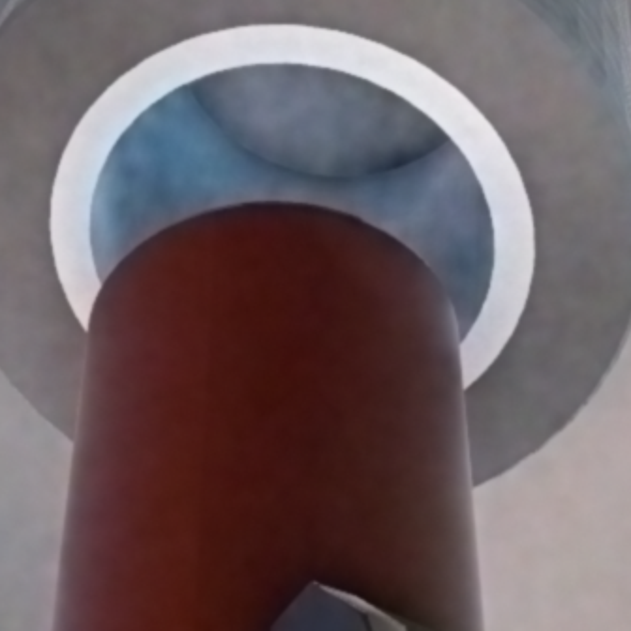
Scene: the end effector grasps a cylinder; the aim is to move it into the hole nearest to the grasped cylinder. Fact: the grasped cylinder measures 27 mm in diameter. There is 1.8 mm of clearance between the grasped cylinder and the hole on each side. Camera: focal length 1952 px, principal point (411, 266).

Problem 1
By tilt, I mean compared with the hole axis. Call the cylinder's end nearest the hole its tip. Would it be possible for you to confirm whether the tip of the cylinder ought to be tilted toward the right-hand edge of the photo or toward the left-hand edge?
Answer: It ought to be tilted toward the right-hand edge.

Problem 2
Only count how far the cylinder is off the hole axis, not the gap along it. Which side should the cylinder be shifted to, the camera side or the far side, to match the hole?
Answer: The camera side, 3.8 mm.

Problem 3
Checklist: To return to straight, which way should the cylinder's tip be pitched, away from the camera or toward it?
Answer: The tip should be pitched 8° away from the camera.

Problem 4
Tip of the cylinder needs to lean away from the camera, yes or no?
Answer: Yes
